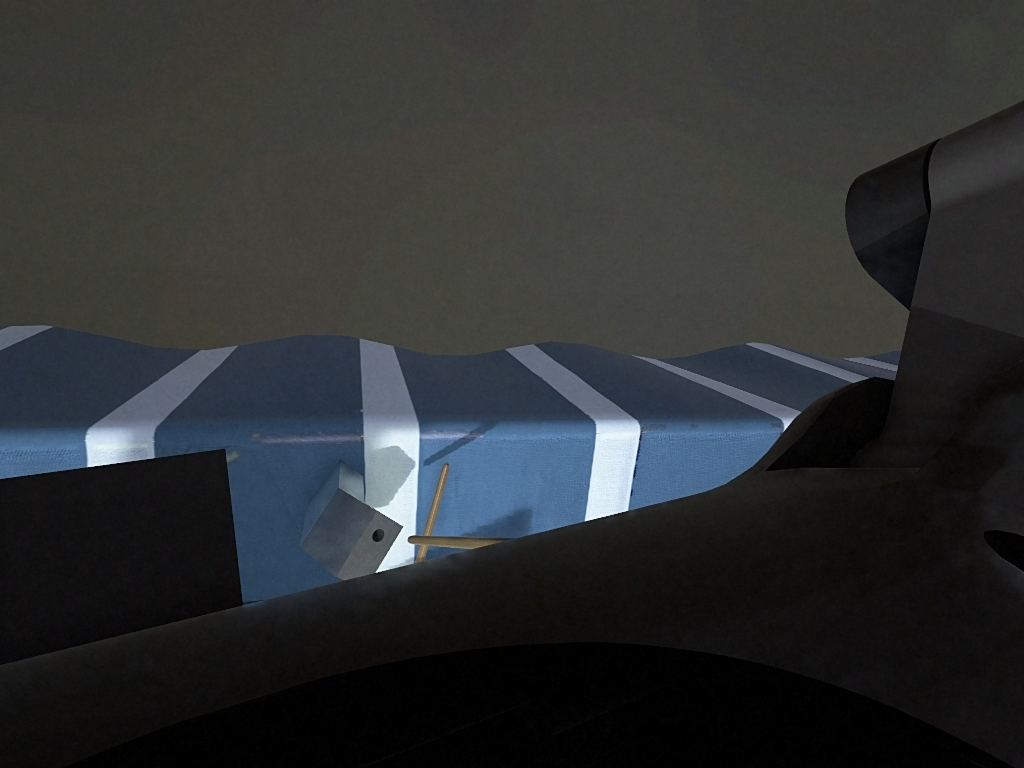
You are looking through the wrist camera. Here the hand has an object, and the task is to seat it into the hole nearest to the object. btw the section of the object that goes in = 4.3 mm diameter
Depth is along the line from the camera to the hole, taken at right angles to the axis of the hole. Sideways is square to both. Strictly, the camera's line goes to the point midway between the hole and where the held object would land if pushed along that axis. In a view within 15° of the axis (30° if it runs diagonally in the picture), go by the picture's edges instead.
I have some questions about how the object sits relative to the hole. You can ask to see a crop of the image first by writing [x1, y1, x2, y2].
[340, 480, 470, 610]
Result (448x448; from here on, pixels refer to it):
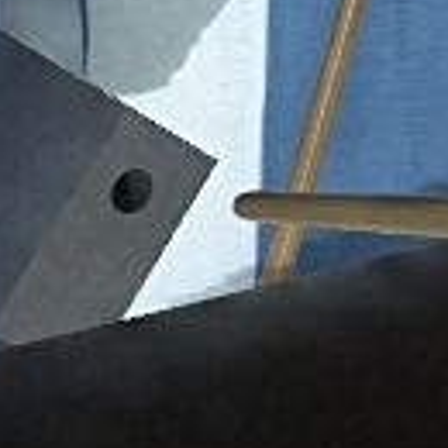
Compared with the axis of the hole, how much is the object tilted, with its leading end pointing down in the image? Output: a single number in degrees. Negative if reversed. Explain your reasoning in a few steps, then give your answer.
Leading end at (239, 205)
30 mm back along its center line: (389, 213)
If it were straight, that would be at (378, 291)
The difference has a component of 71.6 px up in the image
At about 8.99 px/mm, that's 71.6 / 8.99 = 8.0 mm
Its tail end leans asin(8.0 / 30) = 15° that way, so its leading end points down in the image
Answer: 15
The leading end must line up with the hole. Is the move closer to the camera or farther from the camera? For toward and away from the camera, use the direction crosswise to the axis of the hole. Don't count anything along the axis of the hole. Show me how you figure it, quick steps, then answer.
Leading end at (239, 205), hole at (132, 191)
Gap along the axis ≈ 10.2 mm
Pushed straight in, it lands at (197, 178)
Its miss has a component of 47.7 px farther from the camera
Scale that way ≈ 6.2 px/mm
Offset = 47.7 / 6.2 = 7.7 mm
Answer: Closer
